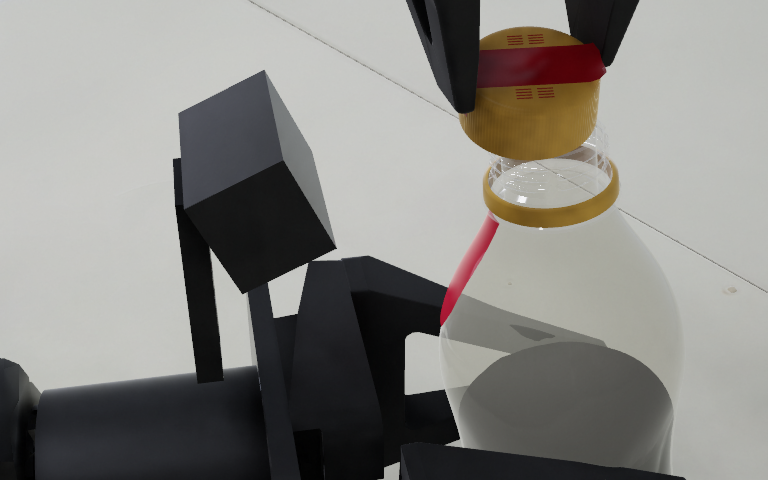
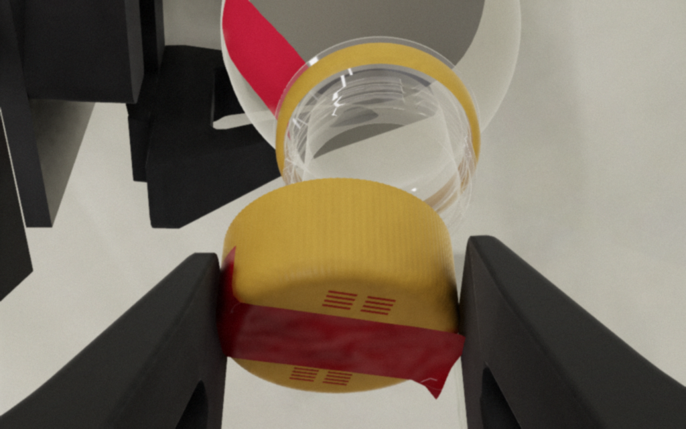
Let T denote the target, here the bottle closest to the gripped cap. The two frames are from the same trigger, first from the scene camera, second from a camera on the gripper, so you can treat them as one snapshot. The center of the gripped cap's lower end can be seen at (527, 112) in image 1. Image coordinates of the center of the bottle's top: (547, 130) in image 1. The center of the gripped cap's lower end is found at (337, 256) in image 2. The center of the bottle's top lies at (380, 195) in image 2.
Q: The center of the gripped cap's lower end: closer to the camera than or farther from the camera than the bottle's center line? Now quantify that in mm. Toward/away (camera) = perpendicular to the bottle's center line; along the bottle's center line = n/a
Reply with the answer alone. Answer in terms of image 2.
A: 4 mm farther
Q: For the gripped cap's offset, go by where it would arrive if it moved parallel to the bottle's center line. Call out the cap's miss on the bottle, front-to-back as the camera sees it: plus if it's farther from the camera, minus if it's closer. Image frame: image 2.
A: +4 mm
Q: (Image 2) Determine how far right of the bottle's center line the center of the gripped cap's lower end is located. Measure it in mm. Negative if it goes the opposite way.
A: -6
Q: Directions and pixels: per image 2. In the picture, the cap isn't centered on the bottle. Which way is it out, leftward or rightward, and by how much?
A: Leftward, 6 mm
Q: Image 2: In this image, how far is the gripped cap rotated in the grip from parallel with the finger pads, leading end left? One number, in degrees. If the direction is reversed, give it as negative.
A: 0.4
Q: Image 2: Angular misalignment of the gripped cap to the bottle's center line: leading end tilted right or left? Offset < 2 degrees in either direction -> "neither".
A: neither
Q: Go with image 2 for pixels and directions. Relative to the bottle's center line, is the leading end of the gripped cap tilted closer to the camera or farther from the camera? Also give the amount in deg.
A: 13.9 degrees closer
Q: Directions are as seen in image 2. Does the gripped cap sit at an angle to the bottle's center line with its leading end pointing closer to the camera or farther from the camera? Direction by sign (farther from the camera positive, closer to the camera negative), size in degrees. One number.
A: -13.9
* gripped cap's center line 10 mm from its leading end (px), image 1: (529, 76)
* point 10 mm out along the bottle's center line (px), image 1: (544, 90)
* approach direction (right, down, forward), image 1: [0.14, 0.81, 0.56]
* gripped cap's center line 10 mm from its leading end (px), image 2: (338, 321)
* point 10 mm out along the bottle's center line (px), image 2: (383, 239)
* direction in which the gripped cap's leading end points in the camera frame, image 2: [-0.01, -0.76, 0.65]
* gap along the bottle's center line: 8 mm
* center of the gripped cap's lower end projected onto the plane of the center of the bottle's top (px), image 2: (338, 219)
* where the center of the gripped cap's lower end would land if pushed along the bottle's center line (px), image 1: (529, 145)
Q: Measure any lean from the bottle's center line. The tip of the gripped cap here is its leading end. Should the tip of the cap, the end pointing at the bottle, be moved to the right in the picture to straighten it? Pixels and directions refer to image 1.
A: Yes
